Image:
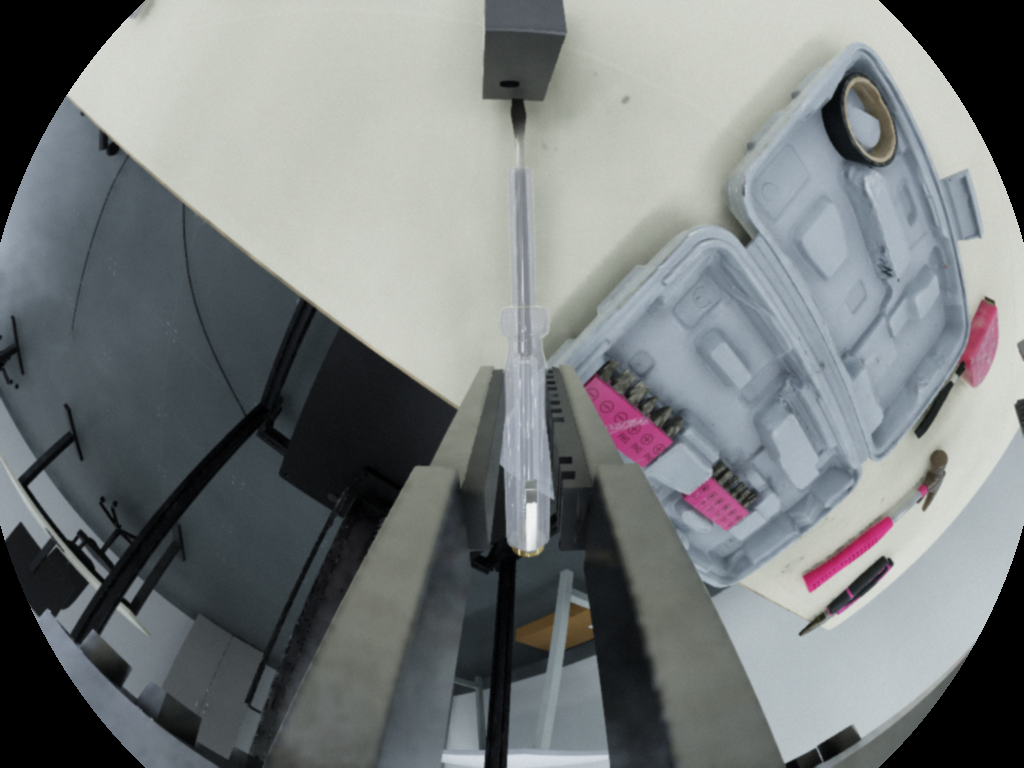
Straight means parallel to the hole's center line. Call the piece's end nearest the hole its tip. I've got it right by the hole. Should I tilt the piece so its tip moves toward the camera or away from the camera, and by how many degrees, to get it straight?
Tip away from the camera, 2°
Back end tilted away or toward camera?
away
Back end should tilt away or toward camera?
toward
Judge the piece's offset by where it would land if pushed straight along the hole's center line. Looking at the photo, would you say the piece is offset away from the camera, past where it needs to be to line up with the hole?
Yes
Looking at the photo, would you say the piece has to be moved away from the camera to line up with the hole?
No
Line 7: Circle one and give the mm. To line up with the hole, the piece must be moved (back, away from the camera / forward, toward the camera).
Forward, toward the camera, 7 mm
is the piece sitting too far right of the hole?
yes
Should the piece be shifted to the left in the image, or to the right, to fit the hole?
It should be shifted to the left.
